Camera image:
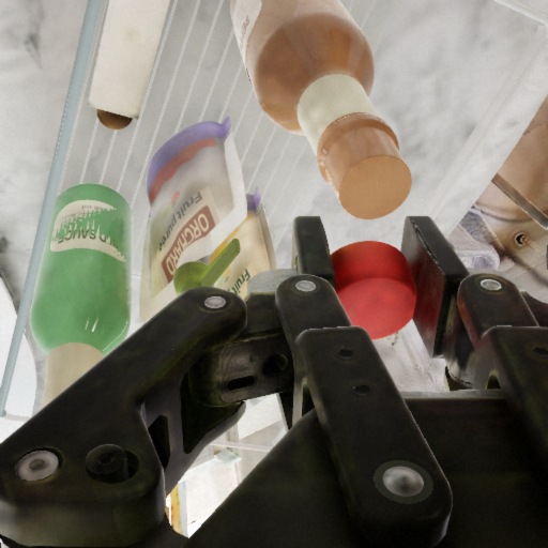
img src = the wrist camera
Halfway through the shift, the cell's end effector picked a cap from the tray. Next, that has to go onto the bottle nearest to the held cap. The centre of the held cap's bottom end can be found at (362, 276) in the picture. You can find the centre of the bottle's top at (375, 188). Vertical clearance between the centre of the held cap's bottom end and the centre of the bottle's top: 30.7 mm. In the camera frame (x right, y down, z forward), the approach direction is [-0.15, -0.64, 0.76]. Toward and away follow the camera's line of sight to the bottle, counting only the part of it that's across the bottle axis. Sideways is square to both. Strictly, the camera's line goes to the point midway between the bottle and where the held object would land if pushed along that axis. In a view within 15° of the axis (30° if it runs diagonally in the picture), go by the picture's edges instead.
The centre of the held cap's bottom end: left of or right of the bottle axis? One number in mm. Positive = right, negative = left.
-13
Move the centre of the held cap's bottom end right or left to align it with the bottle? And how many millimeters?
right, 13 mm
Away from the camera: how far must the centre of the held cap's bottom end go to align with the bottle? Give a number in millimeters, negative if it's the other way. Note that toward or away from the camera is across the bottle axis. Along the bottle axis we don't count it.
-2
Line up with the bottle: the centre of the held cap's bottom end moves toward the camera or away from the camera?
toward
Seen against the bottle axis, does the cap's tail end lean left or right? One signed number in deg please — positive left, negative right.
8
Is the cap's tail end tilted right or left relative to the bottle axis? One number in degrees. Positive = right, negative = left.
-8
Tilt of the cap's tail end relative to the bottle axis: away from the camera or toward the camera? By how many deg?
0 degrees
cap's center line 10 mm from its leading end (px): (367, 303)
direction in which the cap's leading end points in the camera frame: [-0.03, -0.69, 0.72]
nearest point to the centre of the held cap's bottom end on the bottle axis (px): (406, 251)
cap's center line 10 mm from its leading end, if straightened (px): (372, 301)
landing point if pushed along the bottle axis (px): (337, 211)
